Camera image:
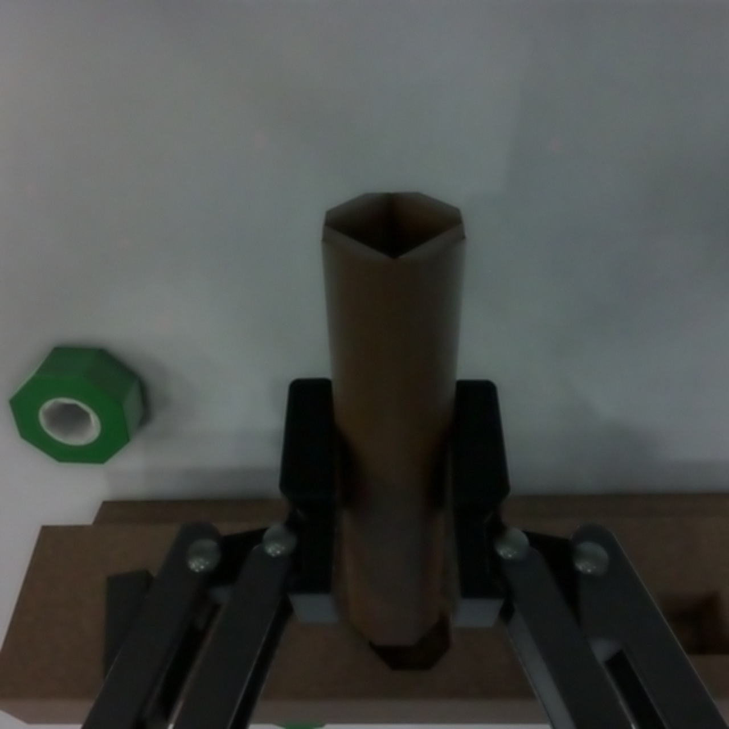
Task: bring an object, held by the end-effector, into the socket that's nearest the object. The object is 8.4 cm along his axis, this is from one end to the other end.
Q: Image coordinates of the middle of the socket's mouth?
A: [409, 623]
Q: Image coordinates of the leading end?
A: [393, 605]
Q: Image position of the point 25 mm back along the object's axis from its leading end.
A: [393, 526]
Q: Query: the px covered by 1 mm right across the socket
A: 5.0
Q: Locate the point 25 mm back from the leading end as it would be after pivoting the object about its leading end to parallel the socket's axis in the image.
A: [392, 552]
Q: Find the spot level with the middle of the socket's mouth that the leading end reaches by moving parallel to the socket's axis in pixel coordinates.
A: [393, 614]
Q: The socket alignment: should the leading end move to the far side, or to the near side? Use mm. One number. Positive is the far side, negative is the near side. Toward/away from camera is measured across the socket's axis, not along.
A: -1.8
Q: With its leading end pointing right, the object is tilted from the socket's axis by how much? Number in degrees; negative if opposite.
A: 0
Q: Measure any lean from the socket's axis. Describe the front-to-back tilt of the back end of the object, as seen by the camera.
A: Leaning away from the camera
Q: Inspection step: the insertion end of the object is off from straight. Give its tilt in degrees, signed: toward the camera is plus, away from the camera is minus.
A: 12°
